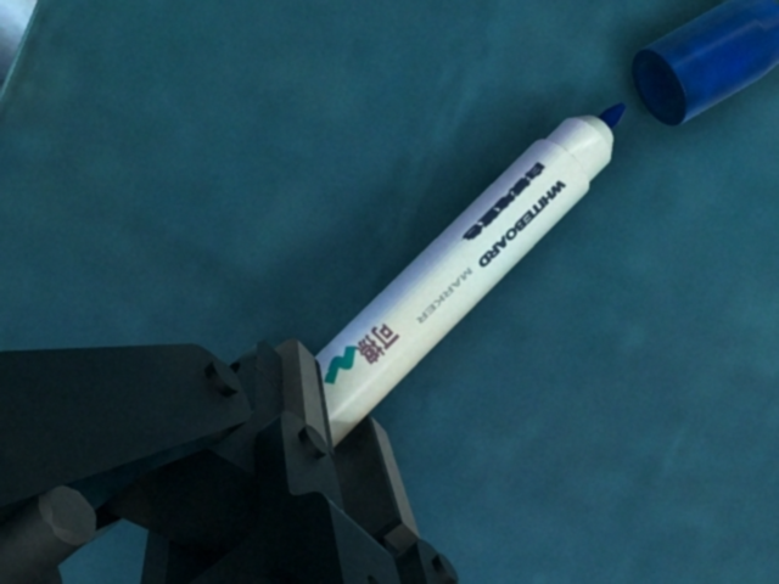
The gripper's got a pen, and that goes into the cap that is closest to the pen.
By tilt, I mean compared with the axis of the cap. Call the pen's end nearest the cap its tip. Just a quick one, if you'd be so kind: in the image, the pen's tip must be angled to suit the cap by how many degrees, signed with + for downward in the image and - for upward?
+13.9°

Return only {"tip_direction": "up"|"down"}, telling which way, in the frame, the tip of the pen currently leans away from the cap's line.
{"tip_direction": "up"}

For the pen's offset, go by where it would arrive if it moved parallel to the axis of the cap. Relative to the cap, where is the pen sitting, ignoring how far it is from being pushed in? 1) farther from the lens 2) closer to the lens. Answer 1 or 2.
2

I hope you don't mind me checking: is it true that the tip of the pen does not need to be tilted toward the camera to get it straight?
No

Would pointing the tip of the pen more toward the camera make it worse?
No

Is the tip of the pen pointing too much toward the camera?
No
